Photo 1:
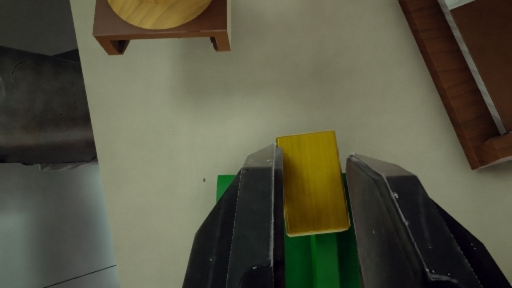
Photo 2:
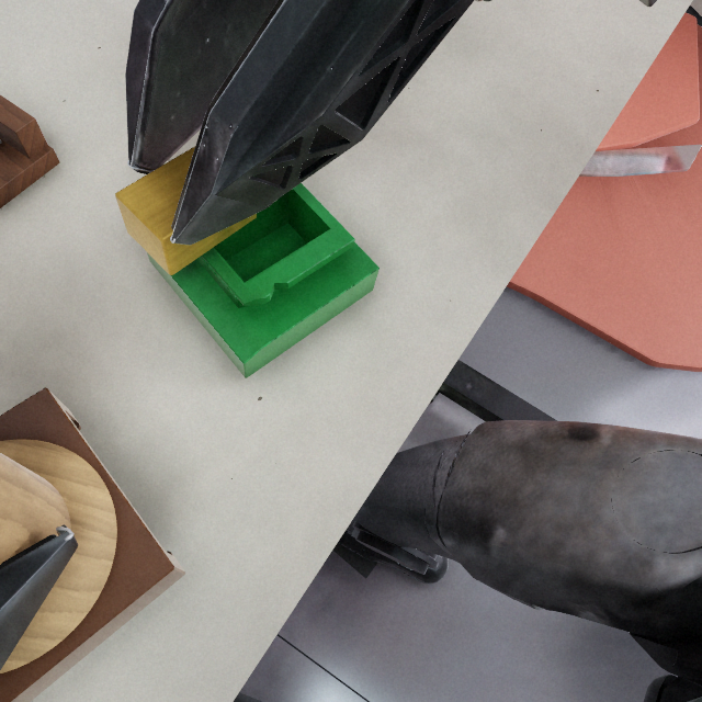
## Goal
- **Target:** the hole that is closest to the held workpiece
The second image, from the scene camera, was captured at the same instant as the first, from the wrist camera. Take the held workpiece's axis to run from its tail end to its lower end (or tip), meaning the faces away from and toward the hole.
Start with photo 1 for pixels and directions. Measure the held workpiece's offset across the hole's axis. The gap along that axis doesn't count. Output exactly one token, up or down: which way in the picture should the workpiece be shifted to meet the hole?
down

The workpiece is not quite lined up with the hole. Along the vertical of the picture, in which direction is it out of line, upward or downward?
Upward

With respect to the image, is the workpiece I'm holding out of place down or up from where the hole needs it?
up

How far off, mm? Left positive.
-7 mm

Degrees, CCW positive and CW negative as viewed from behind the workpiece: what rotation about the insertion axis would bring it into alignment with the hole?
-5°
